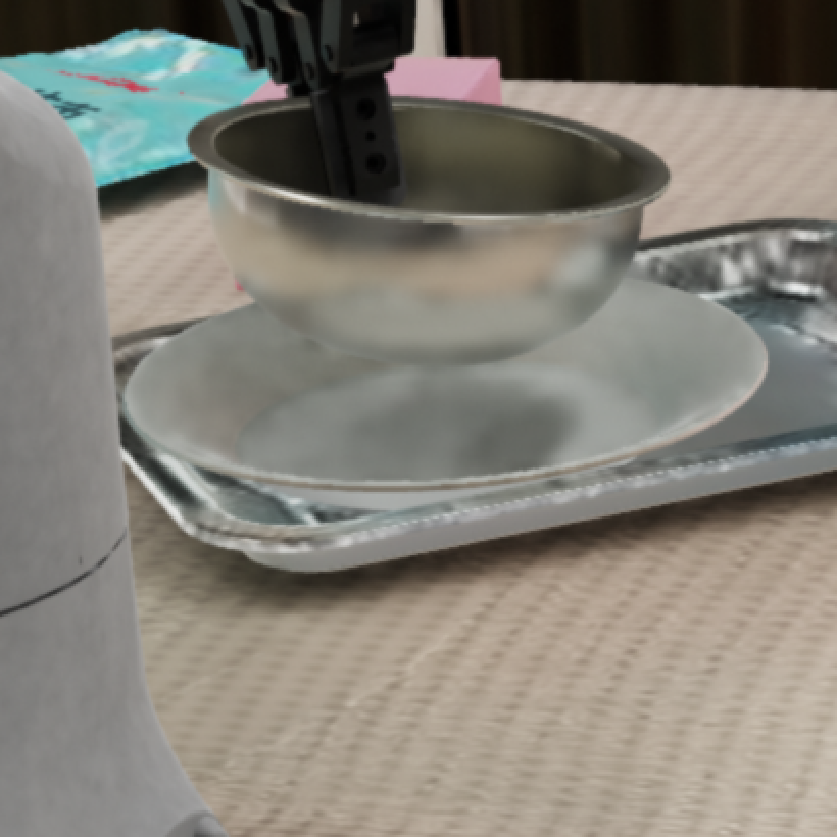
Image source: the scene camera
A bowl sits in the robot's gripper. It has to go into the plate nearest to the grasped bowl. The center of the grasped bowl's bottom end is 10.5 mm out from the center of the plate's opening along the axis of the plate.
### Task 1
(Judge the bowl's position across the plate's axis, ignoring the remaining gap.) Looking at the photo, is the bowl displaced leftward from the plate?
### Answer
Yes
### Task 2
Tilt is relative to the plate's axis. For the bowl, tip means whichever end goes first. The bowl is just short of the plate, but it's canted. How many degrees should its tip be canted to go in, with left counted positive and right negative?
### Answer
-9°
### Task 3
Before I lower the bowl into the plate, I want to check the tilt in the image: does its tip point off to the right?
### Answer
No
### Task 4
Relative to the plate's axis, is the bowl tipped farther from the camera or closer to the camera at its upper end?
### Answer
farther
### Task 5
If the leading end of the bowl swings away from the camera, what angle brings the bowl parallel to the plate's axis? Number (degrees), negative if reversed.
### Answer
3
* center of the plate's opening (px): (442, 369)
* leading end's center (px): (414, 334)
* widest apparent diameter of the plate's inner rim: 609 px
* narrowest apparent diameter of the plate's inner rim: 203 px
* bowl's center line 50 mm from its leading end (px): (428, 164)
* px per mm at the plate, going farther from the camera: 1.2
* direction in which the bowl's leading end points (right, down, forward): [-0.08, 0.95, 0.29]
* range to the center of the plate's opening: 152.9 cm
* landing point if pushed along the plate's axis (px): (417, 369)
